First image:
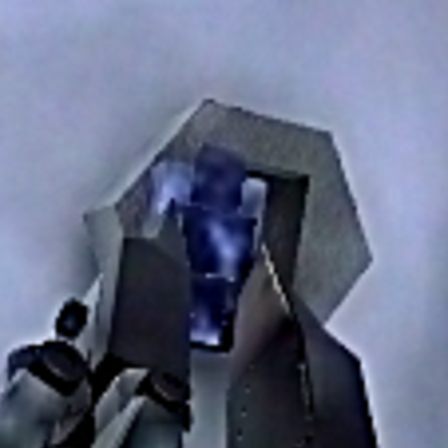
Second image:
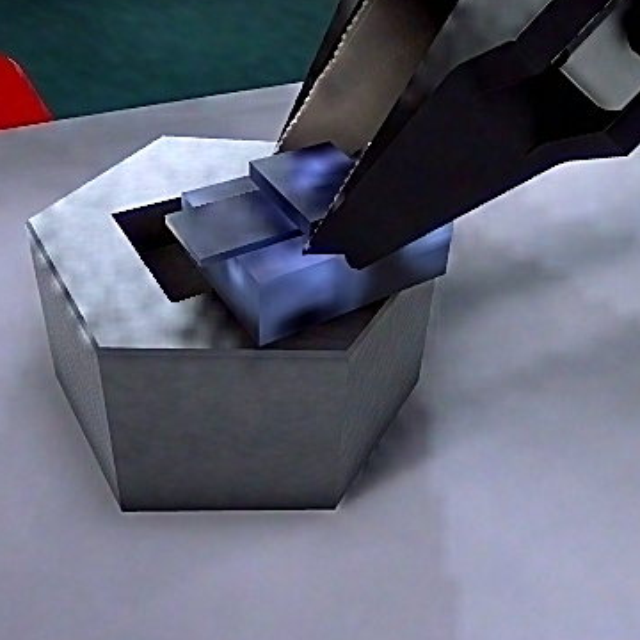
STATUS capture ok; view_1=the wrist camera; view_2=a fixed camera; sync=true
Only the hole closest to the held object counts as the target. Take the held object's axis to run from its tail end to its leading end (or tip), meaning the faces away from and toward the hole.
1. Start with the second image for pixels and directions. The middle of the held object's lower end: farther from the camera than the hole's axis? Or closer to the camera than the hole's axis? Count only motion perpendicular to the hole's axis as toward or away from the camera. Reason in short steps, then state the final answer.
The second image: leading end at [317, 263], hole at [241, 227]
The first image: leading end at [190, 246], hole at [251, 234]
Let g be the gap along the axis, d the offset away from the second image's camera, and s the offset to the right in the second image
s ≈ 9.6 mm
In the second image it looks -4.6 mm out along the axis: 0.81 g + 0.58 d - 0.03 s = -4.6
In the first image it looks 0.8 mm across the axis (down is positive): 0.73 d + 0.68 s = 0.8
Solving: g = 0.3 mm, d = -7.8 mm
Answer: closer

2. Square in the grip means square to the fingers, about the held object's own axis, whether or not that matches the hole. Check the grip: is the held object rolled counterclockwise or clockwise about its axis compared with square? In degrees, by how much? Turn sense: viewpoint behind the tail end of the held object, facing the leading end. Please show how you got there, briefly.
Across its leading end, its midline runs from [220, 297] to [401, 234]
Square in the fingers, that would run from [210, 278] to [414, 250]
So it's rolled about 17° counterclockwise
Answer: 17° counterclockwise

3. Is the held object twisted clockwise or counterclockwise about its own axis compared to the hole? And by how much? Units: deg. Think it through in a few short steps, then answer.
Across its leading end, its midline runs from [220, 297] to [401, 234]
Matched to the hole, that would run from [219, 296] to [402, 235]
So it's rolled about 1° counterclockwise
Answer: 1° counterclockwise

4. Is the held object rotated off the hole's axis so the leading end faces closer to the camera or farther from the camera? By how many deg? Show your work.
If it were straight, the held object would be seen about 52° from end-on
It's seen about 52° from end-on
Its tail end leans 52 - 52 = 0°
Answer: 0°

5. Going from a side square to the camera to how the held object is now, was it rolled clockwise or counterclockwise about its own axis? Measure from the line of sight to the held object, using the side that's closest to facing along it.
counterclockwise
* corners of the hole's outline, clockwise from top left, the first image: [214, 152], [310, 175], [287, 313], [189, 295]
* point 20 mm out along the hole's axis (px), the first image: [296, 227]
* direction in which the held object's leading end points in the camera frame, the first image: [-0.32, 0.20, 0.93]
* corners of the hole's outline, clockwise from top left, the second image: [110, 213], [295, 167], [369, 240], [171, 303]
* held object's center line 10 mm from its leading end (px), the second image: [319, 196]
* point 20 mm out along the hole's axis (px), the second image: [239, 87]
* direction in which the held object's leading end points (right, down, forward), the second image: [-0.10, 0.80, 0.59]
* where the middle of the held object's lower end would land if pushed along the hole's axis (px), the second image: [316, 266]
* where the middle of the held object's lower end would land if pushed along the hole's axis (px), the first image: [189, 246]

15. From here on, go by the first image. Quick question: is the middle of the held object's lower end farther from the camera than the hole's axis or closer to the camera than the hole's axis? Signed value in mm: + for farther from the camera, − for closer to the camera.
-12.4
